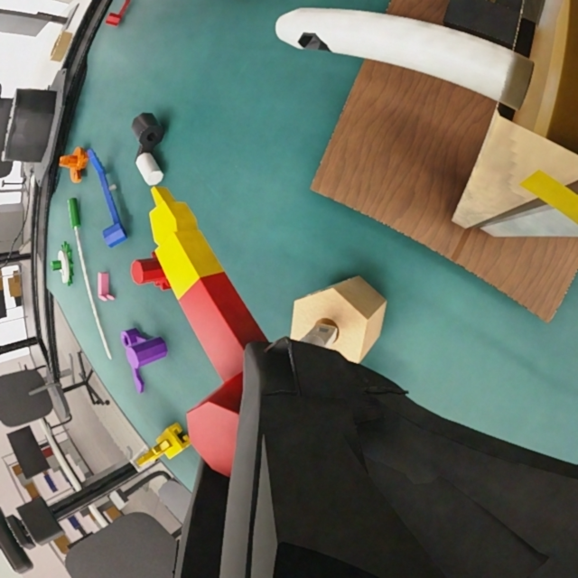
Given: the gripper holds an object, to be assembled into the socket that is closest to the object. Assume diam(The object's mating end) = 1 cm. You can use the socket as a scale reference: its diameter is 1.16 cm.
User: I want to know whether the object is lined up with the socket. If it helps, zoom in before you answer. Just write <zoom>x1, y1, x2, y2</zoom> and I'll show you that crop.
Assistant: <zoom>280, 270, 380, 370</zoom>
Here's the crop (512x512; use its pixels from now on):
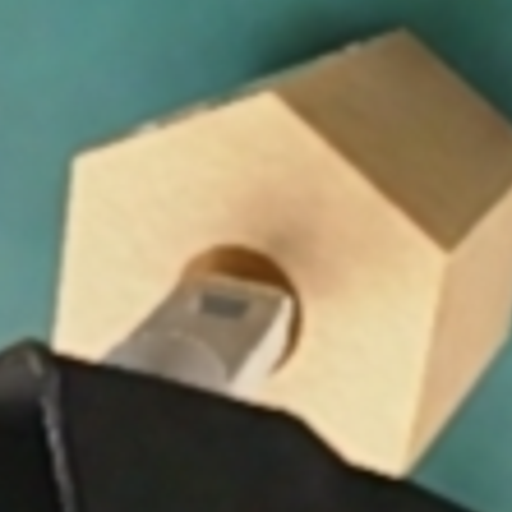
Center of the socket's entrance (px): (236, 313)
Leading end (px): (248, 294)
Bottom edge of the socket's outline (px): (233, 380)
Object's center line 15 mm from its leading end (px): (195, 361)
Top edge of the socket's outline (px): (238, 243)
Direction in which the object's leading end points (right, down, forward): [0.37, -0.19, 0.91]
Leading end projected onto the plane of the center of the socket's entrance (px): (254, 289)
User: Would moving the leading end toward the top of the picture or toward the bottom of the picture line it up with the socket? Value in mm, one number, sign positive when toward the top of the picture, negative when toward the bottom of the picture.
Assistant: -2
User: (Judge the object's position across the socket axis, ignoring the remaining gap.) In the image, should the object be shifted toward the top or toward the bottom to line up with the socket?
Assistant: Toward the bottom
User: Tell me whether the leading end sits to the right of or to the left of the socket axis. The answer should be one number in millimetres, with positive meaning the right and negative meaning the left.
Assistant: 2
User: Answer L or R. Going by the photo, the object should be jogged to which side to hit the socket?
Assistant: L
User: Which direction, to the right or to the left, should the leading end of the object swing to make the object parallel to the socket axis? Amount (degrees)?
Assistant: Right, 9 degrees
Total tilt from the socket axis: 9 degrees
